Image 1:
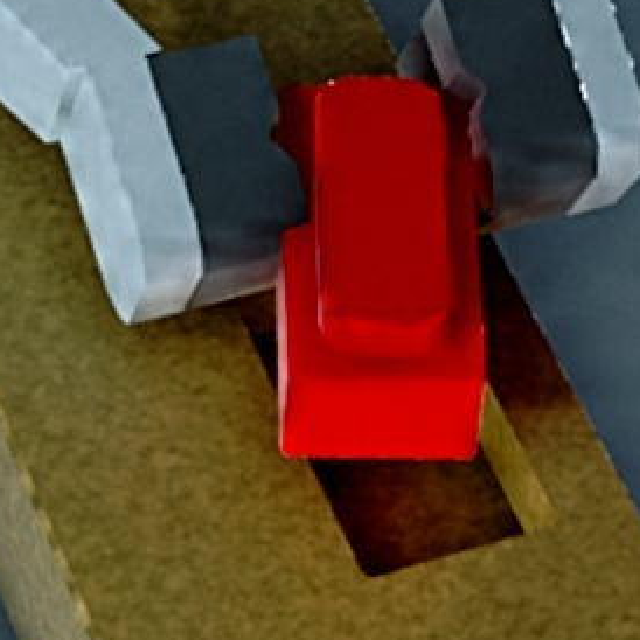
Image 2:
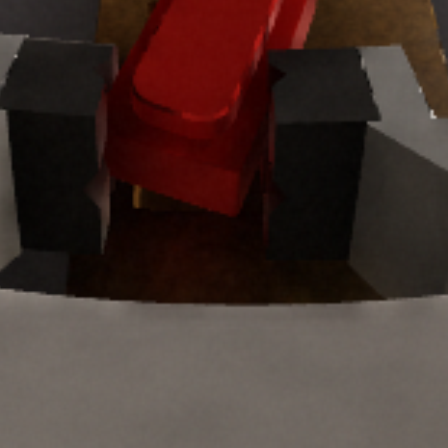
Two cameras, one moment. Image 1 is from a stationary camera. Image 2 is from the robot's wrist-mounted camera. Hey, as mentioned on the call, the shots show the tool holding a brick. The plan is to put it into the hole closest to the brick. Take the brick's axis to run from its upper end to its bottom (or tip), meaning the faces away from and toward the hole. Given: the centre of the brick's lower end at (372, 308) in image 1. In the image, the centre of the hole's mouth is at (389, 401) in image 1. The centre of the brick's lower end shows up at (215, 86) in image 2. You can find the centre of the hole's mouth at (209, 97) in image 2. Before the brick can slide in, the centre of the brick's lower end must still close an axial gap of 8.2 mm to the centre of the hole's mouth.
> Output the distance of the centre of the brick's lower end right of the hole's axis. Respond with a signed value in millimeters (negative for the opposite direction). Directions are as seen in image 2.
0.7
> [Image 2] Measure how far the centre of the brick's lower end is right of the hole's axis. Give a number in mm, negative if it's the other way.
0.7
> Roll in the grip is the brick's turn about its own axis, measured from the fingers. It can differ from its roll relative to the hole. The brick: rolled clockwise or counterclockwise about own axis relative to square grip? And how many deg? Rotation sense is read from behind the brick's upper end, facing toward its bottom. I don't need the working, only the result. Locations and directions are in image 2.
19° clockwise
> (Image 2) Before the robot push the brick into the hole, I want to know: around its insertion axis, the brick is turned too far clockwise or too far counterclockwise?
Too far clockwise
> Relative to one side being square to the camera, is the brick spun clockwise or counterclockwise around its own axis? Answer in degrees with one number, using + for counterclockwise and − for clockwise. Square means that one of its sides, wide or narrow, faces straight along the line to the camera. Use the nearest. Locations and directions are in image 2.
-19
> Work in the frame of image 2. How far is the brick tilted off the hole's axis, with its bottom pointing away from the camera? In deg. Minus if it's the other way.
1
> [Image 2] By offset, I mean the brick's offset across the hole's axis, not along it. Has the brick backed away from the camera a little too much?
No
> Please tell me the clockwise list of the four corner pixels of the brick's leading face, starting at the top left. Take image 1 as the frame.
(273, 164), (459, 168), (476, 459), (280, 456)
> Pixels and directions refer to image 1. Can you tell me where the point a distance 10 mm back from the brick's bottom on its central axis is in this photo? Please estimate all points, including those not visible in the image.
(380, 229)
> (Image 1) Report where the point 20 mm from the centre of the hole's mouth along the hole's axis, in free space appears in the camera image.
(407, 249)
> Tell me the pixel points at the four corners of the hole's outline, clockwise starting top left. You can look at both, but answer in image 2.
(147, 0), (271, 1), (286, 209), (133, 208)
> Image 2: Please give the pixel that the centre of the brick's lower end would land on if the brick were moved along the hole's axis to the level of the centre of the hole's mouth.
(214, 122)
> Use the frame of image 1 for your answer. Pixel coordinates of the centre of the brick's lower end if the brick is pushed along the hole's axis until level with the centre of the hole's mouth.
(366, 368)
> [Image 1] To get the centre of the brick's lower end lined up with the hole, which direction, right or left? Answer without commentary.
Right
